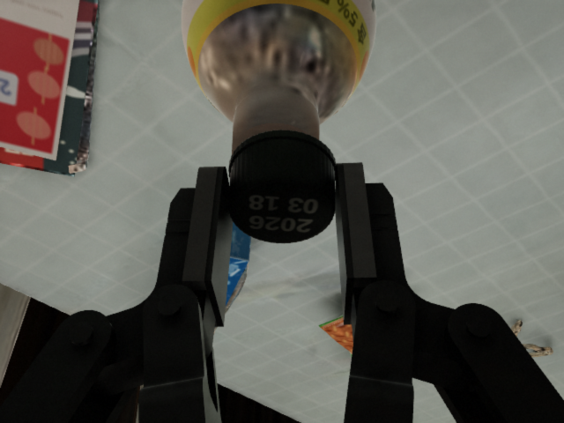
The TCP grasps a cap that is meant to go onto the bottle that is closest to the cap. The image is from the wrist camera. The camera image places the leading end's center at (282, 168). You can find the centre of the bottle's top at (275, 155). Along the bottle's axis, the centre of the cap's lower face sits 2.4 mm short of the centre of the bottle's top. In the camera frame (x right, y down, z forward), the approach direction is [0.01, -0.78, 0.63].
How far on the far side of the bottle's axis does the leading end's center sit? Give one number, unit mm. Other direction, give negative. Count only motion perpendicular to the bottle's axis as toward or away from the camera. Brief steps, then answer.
Leading end at (282, 168), bottle at (275, 155)
Gap along the axis ≈ 2.4 mm
Pushed straight on, it lands at (282, 162)
Its miss has a component of 6.7 px further from the camera
Scale that way ≈ 2.45 px/mm
Offset = 6.7 / 2.45 = 2.7 mm
Answer: +2.7

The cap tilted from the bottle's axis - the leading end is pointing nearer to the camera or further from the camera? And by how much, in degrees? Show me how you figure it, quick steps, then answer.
If it were straight, the cap would be seen about 47° from end-on
It's seen about 47° from end-on
Its rear end leans 47 - 47 = 0°
Answer: 0 degrees

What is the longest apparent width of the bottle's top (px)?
88 px

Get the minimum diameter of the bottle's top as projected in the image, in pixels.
62 px

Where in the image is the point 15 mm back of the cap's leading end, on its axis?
(282, 209)

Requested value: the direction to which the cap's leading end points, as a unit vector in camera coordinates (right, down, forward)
[0.01, -0.78, 0.63]

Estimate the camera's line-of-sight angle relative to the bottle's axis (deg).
46 degrees

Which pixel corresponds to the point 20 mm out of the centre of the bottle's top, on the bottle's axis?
(274, 210)

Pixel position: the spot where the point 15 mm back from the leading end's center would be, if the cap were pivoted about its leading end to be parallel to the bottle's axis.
(282, 209)
